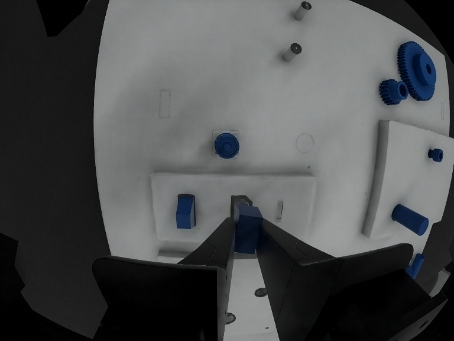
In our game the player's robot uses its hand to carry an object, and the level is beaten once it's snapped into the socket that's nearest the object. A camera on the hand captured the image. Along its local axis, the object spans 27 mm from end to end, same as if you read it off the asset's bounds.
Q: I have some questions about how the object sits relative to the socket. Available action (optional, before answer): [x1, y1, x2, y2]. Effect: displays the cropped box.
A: [190, 150, 290, 250]
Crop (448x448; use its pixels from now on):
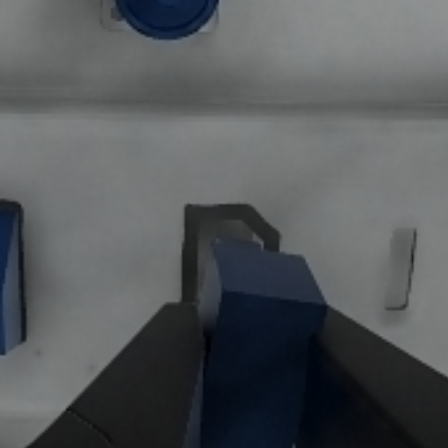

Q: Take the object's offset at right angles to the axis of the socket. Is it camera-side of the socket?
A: Yes.

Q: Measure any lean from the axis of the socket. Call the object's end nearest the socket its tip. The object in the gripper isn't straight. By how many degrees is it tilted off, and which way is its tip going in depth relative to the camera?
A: 3°, tip away from the camera

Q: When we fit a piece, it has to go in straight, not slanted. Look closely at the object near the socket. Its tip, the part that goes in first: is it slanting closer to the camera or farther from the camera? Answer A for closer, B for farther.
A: B

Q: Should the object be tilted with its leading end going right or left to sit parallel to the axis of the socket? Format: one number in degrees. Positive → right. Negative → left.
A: 0

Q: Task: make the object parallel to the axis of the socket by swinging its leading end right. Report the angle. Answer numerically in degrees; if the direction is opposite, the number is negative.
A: 0
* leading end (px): (234, 296)
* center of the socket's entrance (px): (229, 276)
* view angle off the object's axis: 22°
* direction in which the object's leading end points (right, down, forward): [-0.02, -0.15, 0.99]
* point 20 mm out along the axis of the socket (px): (244, 334)
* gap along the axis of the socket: 13.3 mm
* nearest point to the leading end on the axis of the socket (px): (239, 313)
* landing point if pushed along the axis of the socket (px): (224, 260)
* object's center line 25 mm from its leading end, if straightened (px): (257, 387)
